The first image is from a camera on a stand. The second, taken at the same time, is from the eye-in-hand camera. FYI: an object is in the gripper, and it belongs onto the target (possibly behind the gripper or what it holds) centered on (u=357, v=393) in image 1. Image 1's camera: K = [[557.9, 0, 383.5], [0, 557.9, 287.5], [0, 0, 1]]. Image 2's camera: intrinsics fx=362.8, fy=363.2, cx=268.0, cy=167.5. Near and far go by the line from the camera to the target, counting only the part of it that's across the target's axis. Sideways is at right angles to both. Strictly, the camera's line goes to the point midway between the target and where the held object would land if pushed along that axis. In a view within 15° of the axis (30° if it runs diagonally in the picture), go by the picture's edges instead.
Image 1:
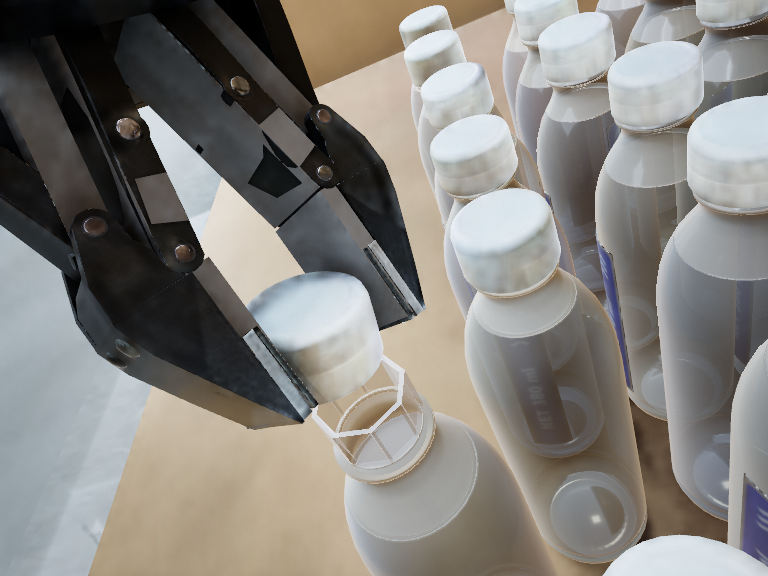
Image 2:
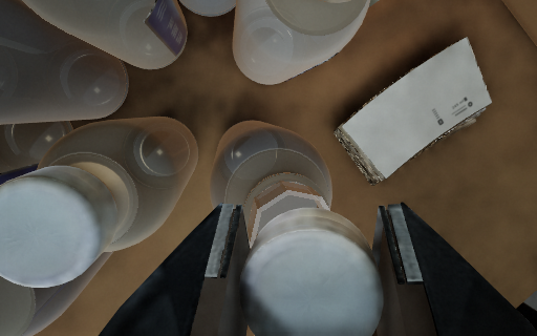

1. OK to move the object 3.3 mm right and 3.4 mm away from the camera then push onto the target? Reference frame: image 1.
Not yet. That move goes the wrong way. Tilt the object's tail end 13° left and 5° towards the camera, pivoting on its leading end. Shift the object 3.3 mm right and 3.4 mm towards the camera. Then push it straight on.
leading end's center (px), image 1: [320, 362]
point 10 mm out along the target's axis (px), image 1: [342, 369]
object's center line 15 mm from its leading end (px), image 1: [303, 313]
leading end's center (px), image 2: [310, 266]
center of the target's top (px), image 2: [294, 234]
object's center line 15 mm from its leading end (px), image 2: [309, 294]
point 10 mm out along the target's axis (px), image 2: [301, 246]
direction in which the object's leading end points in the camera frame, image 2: [0.13, -0.14, 0.98]
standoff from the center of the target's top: 13.0 mm
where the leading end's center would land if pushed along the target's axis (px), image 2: [300, 248]
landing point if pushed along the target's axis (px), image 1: [342, 393]
